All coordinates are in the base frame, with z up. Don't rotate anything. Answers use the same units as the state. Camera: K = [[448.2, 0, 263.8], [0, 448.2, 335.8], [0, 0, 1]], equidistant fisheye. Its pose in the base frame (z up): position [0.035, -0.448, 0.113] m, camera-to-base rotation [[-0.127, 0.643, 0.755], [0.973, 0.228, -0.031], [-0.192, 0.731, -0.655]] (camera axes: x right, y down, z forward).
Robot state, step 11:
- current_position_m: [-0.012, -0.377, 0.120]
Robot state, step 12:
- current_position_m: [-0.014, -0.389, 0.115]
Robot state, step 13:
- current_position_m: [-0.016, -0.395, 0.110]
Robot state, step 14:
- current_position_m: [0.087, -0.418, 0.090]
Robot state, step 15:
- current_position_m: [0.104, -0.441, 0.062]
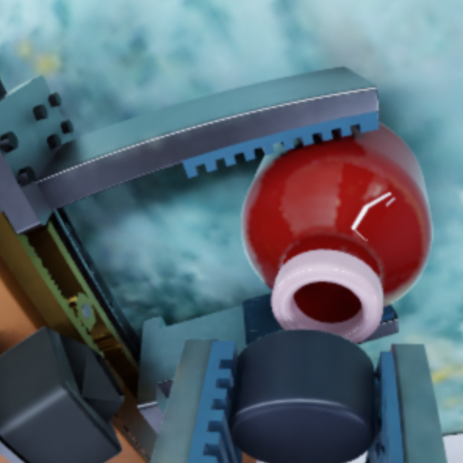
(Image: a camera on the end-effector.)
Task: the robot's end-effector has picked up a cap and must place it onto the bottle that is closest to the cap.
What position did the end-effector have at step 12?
[-0.014, -0.389, 0.115]
